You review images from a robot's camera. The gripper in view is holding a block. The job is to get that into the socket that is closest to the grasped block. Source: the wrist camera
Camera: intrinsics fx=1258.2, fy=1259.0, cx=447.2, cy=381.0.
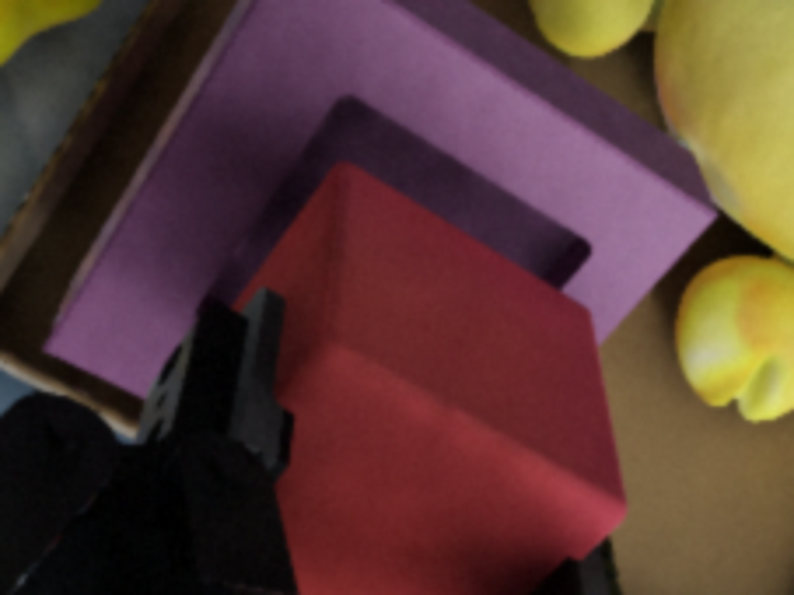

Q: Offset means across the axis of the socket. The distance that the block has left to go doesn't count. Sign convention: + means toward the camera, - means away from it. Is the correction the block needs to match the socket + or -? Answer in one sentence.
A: The correction is +.
